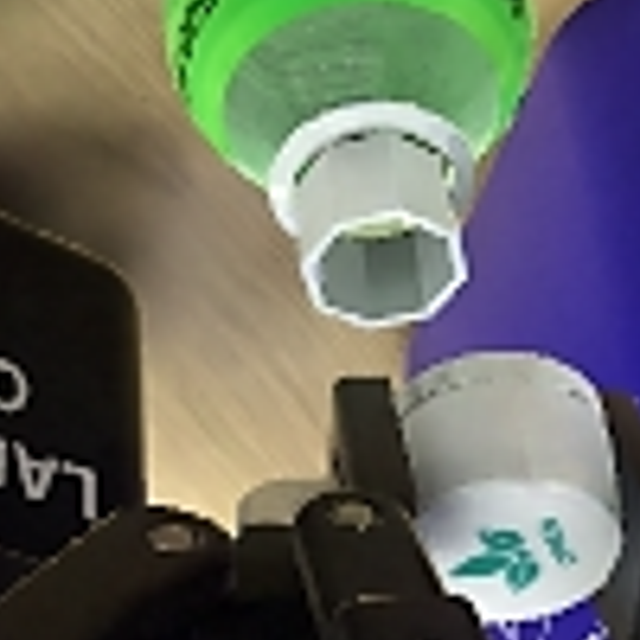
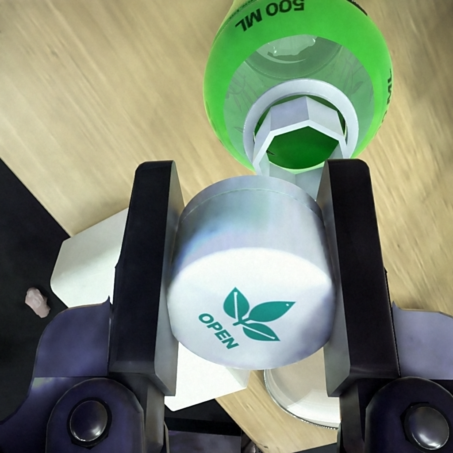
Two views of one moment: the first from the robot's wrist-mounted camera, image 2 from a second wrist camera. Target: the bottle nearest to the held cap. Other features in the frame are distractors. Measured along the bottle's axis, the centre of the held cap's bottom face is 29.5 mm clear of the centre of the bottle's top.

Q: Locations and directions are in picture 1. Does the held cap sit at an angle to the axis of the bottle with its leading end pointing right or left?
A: Right
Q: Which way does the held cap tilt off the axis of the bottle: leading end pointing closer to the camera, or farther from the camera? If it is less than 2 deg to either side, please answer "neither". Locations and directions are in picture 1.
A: Farther
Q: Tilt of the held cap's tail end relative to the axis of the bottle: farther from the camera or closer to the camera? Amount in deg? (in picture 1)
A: Closer, 5 deg
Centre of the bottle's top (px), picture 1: [384, 272]
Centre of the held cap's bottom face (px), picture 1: [490, 430]
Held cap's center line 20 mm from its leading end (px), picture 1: [506, 554]
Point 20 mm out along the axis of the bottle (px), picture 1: [398, 378]
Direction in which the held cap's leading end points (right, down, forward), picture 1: [0.00, -0.76, 0.65]
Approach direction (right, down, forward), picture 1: [-0.05, -0.81, 0.59]
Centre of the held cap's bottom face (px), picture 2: [251, 237]
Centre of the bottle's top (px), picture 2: [302, 167]
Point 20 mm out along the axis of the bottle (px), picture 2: [306, 209]
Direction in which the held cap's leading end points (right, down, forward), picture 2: [0.04, -0.62, 0.79]
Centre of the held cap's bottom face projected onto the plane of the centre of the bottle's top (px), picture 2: [257, 170]
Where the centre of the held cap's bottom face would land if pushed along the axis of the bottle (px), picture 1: [461, 268]
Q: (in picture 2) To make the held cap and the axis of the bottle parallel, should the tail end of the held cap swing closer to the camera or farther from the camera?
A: Closer
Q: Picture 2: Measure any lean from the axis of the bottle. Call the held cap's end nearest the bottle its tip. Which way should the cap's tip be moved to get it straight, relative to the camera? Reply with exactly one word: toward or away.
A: away
